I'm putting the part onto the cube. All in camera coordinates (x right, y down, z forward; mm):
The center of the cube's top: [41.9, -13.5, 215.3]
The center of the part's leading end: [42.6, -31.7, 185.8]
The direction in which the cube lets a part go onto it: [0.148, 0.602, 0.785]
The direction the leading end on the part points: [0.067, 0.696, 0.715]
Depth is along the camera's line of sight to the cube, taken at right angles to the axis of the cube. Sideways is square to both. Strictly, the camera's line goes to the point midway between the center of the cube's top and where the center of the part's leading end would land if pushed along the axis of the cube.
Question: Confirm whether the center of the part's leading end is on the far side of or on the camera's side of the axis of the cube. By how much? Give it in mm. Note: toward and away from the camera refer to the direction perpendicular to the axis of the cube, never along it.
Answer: Camera's side, 2.6 mm

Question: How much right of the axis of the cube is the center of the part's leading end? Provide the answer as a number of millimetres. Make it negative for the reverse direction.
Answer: 6.2

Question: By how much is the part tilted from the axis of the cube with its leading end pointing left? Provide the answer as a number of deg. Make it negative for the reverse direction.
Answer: 4

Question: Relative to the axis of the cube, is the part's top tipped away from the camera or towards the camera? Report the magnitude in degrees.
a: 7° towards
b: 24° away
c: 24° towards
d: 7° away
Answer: d
